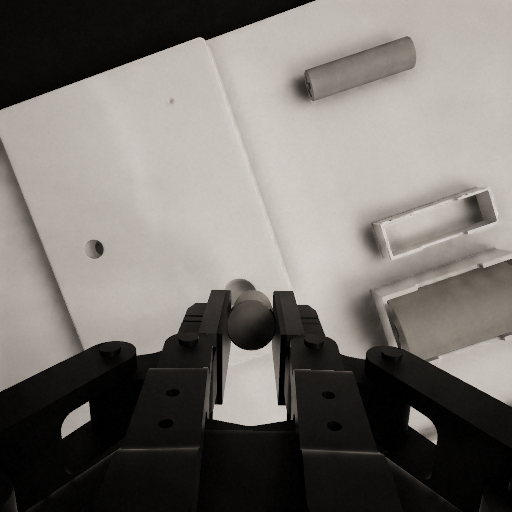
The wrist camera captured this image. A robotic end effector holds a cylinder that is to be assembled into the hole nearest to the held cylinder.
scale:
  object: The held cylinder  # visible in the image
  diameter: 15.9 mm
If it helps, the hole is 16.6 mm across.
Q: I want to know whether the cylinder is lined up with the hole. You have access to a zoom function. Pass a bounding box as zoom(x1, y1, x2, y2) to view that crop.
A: zoom(180, 260, 310, 390)
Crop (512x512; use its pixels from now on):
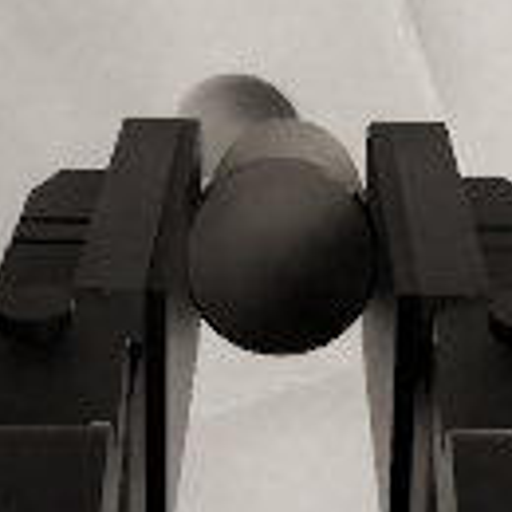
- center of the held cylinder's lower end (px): (287, 192)
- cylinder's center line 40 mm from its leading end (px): (282, 242)
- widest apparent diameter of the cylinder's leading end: 149 px
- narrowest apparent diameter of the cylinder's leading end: 147 px
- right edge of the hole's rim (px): (303, 142)
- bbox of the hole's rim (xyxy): [165, 74, 302, 210]
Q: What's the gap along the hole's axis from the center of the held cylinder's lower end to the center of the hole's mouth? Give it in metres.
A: Unclear from nearly end-on: about 0.021 to 0.043 m. A side view would help.
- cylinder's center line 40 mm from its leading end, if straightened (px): (279, 295)
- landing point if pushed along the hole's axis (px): (290, 146)
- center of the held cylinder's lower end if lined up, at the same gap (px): (222, 188)
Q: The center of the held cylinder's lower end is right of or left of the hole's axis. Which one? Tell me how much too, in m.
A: right, 0.007 m
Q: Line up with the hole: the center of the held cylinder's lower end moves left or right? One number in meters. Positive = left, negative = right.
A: 0.007
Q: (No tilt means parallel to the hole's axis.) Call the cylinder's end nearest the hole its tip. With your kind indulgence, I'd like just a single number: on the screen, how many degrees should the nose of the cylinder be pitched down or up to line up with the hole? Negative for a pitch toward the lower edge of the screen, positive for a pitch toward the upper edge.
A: +7°
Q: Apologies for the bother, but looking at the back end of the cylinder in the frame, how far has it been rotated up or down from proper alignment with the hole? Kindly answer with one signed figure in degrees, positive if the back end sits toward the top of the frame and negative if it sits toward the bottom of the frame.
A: +7°
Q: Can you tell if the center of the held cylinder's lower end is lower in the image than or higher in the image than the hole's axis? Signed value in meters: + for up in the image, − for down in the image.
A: 0.000
